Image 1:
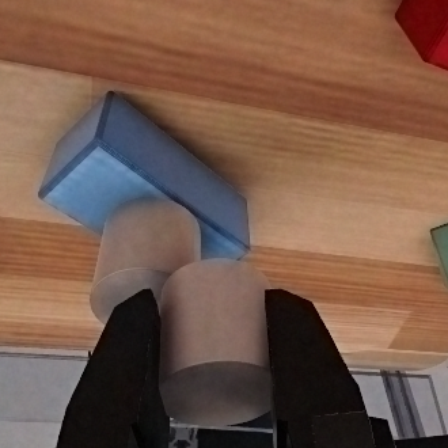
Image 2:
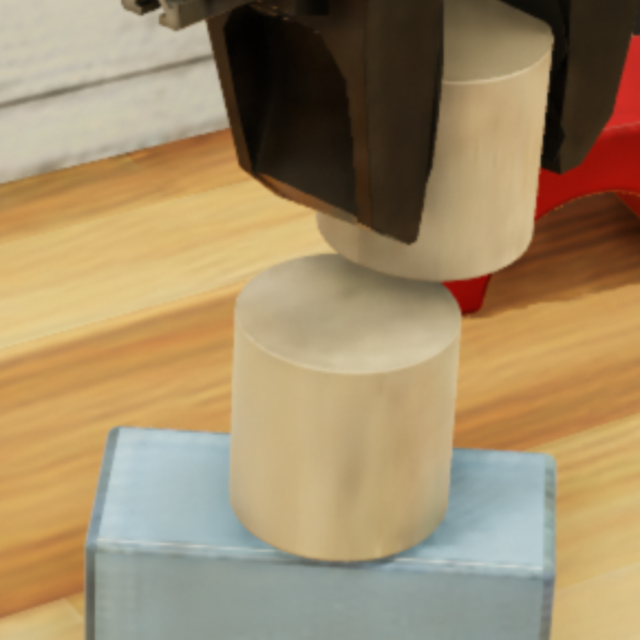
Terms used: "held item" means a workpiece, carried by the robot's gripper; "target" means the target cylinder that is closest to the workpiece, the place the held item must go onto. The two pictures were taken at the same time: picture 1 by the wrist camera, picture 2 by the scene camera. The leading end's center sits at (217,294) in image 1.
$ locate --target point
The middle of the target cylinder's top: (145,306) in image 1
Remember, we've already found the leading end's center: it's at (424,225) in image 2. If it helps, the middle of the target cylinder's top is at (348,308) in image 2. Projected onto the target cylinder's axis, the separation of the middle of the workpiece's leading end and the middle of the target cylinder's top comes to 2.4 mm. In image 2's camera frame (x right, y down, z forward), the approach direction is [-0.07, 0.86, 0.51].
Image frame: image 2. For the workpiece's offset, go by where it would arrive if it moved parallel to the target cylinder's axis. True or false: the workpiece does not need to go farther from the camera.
True
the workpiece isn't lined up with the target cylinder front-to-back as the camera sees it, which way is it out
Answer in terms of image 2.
back, away from the camera
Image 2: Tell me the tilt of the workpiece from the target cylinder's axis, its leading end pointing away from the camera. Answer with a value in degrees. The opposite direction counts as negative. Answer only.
+1
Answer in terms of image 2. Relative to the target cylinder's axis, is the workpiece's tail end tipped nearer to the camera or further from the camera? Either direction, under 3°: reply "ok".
ok
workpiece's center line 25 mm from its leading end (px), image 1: (219,379)
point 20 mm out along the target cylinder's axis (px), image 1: (139,370)
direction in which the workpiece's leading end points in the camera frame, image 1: [-0.11, -0.70, 0.70]
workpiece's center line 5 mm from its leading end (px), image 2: (426,192)
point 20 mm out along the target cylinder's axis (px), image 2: (356,170)
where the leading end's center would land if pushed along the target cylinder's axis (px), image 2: (423,241)
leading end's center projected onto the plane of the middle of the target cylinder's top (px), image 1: (217,288)
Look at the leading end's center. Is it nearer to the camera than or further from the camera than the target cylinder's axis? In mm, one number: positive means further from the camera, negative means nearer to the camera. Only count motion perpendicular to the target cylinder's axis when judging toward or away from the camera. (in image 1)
-8
